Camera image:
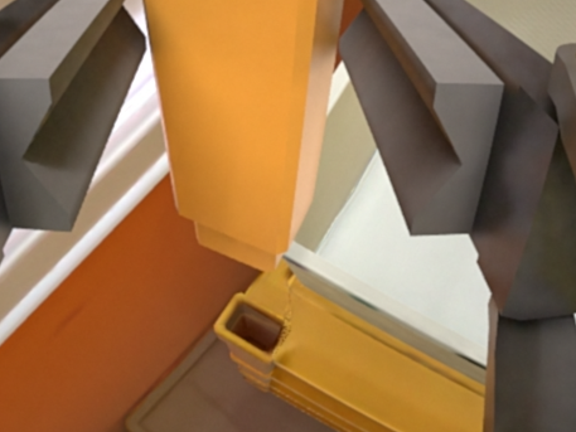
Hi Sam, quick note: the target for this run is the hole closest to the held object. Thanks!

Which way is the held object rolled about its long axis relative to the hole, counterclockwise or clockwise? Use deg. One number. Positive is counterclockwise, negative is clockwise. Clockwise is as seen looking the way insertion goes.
7
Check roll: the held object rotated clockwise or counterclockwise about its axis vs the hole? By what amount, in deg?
Counterclockwise, 7 deg
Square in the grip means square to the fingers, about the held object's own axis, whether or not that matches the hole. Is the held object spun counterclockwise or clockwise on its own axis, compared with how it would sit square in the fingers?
Clockwise
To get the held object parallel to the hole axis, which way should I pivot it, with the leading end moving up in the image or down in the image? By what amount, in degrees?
Up, 12 deg
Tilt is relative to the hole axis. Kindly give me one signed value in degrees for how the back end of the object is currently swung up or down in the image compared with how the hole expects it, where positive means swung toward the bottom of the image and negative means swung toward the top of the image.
-12°
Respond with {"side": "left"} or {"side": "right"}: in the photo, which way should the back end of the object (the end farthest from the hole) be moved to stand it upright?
{"side": "left"}
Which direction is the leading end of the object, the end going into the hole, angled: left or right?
left
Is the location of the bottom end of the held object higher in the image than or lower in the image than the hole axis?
Higher
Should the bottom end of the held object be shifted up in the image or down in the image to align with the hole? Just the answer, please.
Down
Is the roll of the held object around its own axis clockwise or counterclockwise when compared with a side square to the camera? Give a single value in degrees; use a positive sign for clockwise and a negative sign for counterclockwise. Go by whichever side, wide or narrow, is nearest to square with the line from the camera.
25
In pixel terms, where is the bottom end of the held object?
[244, 237]
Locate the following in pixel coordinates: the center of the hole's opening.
[252, 327]
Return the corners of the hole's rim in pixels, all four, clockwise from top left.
[240, 301], [283, 327], [265, 354], [222, 327]
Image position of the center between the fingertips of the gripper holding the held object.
[243, 2]
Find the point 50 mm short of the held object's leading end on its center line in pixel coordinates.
[244, 135]
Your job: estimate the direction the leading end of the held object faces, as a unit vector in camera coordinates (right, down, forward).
[0.01, 0.67, 0.75]
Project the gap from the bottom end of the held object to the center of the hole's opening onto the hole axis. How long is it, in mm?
Hard to tell when looking along the axis: roughly 120 to 154 mm. A side view would help.
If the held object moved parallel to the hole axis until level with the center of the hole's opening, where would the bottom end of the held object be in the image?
[252, 314]
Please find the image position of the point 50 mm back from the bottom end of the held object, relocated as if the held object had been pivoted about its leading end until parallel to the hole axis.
[237, 175]
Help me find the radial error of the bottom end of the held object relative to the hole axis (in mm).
7 mm
